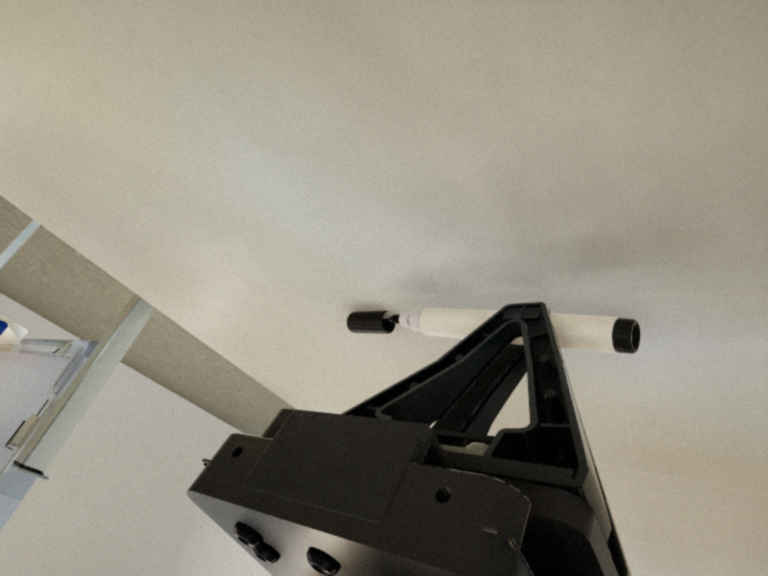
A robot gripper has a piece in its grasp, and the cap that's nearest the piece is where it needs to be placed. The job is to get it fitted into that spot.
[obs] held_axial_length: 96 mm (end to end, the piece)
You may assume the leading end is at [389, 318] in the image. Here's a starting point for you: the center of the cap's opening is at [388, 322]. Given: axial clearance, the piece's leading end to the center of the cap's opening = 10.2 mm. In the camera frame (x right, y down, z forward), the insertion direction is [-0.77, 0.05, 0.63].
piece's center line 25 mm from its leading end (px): [437, 321]
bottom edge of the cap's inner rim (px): [389, 331]
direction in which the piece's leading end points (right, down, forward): [-0.73, -0.01, 0.68]
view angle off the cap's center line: 51.1°
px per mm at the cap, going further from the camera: 1.4
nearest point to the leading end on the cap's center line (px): [406, 321]
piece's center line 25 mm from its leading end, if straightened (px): [439, 317]
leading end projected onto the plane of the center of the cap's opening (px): [371, 318]
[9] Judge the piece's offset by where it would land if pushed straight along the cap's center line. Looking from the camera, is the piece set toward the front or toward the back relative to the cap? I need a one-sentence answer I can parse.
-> It is set toward the front.
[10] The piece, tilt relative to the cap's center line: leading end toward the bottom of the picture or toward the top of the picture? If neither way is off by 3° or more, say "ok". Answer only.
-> up
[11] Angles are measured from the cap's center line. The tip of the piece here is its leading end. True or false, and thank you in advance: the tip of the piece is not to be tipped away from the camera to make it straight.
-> True
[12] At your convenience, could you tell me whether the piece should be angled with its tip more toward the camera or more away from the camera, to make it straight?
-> Toward
